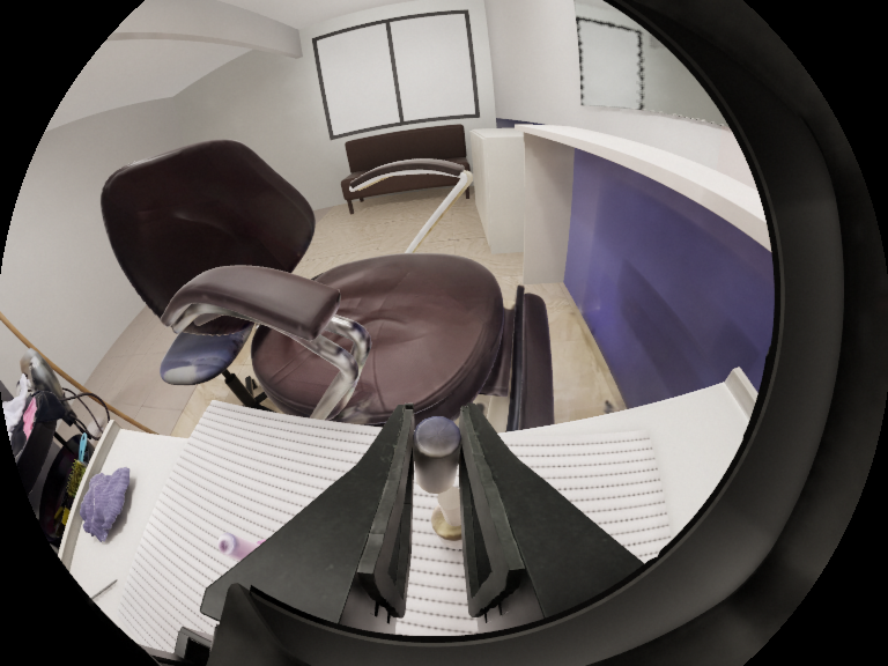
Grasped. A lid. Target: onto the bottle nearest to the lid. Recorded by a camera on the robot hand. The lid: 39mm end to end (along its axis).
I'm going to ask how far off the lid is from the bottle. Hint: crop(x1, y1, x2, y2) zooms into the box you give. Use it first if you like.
crop(360, 390, 500, 530)
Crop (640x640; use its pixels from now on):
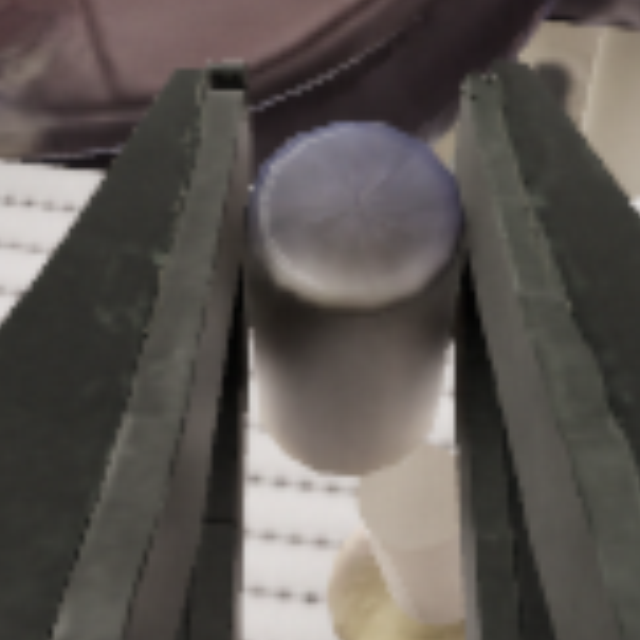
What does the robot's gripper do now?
Tilt the lid's upper end 6 degrees to the left and 7 degrees away from the viewer, pivoting on its bottom. Shift the lid 3 mm to the right and 2 mm toward the viewer. Then slide it straight on.
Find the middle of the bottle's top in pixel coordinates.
(414, 494)
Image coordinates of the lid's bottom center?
(348, 396)
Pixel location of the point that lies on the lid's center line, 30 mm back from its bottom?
(353, 262)
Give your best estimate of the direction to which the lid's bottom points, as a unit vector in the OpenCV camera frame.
[-0.03, 0.70, 0.71]
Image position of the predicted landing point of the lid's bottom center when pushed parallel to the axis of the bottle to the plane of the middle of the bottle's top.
(380, 488)
